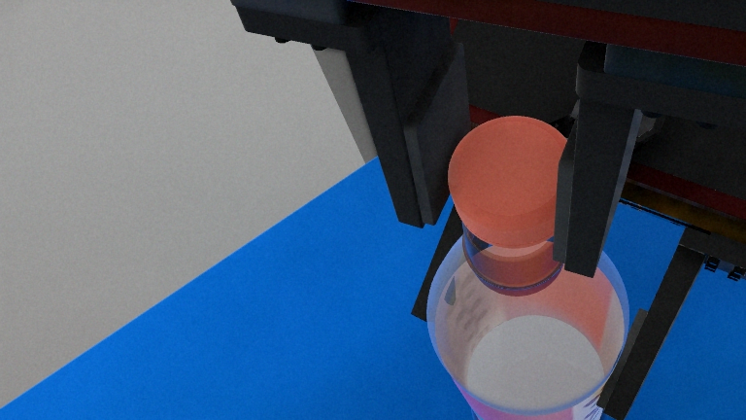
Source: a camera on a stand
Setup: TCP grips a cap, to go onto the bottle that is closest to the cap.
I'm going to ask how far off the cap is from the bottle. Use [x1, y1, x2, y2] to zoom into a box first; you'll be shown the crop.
[440, 140, 650, 350]
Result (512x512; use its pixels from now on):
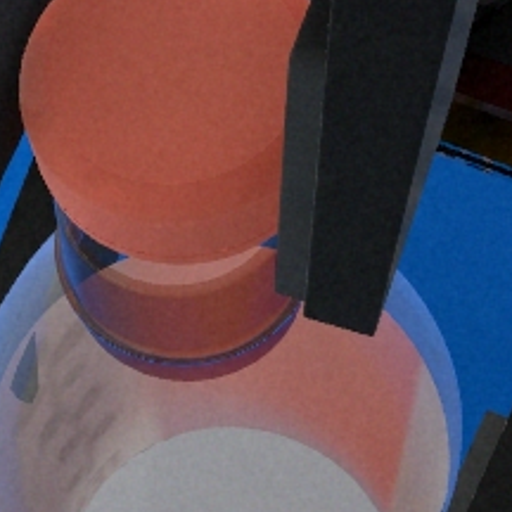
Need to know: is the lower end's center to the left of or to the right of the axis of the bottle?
Right
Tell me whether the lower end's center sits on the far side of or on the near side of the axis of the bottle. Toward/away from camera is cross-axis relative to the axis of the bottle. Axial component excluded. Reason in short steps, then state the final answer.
Lower end at (182, 133), bottle at (174, 186)
Gap along the axis ≈ 4.9 mm
Pushed straight on, it lands at (185, 155)
Its miss has a component of 29.1 px to the far side
Scale that way ≈ 8.44 px/mm
Offset = 29.1 / 8.44 = 3.4 mm
Final answer: Far side
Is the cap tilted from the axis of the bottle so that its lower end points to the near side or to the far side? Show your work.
If it were straight, the cap would be seen about 29° from end-on
It's seen about 25° from end-on
Its top leans 29 - 25 = 4° to the near side, so its lower end points to the far side
Final answer: Far side
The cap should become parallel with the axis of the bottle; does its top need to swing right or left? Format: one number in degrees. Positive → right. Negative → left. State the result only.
1
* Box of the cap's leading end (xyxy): [38, 6, 332, 268]
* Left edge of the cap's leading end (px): (39, 153)
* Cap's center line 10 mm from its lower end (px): (175, 89)
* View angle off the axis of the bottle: 28°
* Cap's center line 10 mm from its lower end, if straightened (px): (175, 83)
